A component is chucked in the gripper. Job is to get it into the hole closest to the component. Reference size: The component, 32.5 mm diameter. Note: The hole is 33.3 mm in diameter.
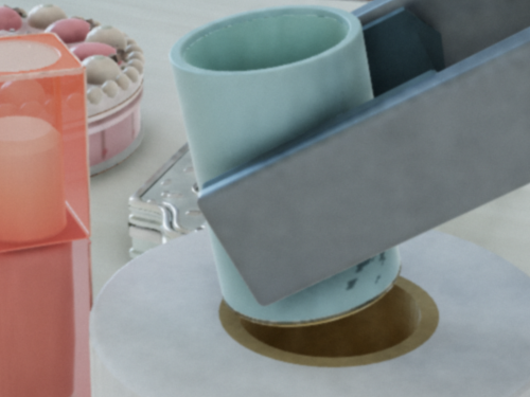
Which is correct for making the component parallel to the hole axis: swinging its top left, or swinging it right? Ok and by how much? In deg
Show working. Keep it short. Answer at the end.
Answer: Leading end at (313, 283)
30 mm back along its center line: (284, 133)
If it were straight, that would be at (318, 130)
The difference has a component of 33.9 px left
At about 5.84 px/mm, that's 33.9 / 5.84 = 5.8 mm
Its top leans asin(5.8 / 30) = 11° that way, so its leading end points right
Answer: Right, 11°
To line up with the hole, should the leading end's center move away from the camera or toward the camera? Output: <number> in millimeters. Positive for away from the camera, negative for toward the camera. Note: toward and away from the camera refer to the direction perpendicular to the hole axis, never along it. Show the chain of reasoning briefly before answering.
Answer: Leading end at (313, 283), hole at (330, 311)
Gap along the axis ≈ 5.8 mm
Pushed straight in, it lands at (312, 311)
Its miss has a component of 0.1 px toward the camera
Scale that way ≈ 2.62 px/mm
Offset = 0.1 / 2.62 = 0.0 mm
Answer: 0.0
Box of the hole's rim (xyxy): [238, 270, 421, 357]
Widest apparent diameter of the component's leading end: 181 px
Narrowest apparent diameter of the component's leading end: 84 px
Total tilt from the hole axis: 11°
